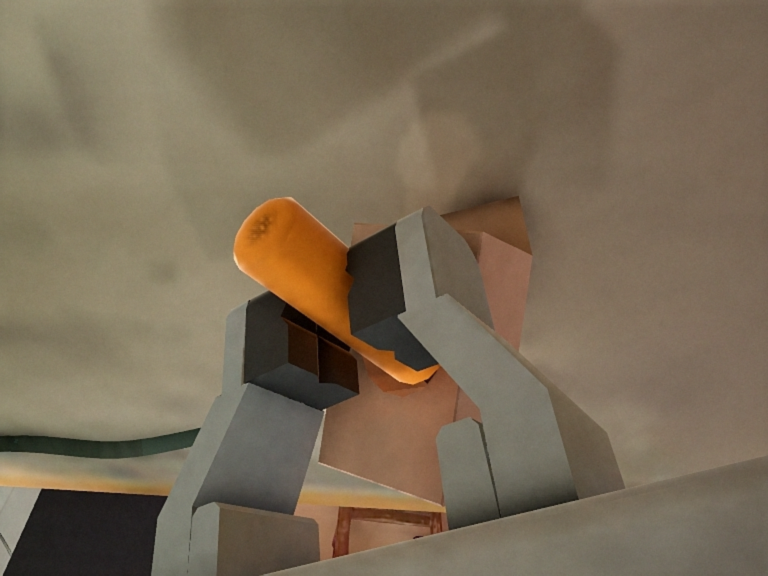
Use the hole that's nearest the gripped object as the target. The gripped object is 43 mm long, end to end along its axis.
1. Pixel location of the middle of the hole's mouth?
(399, 351)
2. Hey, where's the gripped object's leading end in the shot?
(421, 355)
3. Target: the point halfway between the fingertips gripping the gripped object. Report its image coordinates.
(347, 269)
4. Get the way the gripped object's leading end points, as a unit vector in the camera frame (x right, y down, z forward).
[0.58, 0.50, 0.64]
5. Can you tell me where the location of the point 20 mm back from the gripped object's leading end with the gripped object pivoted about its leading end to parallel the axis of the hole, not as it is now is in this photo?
(366, 357)
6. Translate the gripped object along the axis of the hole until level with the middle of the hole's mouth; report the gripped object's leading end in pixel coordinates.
(427, 355)
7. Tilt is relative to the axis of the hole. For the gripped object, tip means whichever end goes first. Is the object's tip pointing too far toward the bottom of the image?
Yes
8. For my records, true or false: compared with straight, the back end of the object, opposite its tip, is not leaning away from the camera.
False
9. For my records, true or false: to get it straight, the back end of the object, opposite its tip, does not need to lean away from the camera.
True
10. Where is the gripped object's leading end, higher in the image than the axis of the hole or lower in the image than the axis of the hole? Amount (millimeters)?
1.0 mm lower
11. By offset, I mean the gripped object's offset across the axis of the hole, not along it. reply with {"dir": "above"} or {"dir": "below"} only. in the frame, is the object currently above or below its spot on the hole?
{"dir": "below"}
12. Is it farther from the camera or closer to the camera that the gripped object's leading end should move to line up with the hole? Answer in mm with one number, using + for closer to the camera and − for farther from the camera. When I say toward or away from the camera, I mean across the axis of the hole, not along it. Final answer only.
-6.2
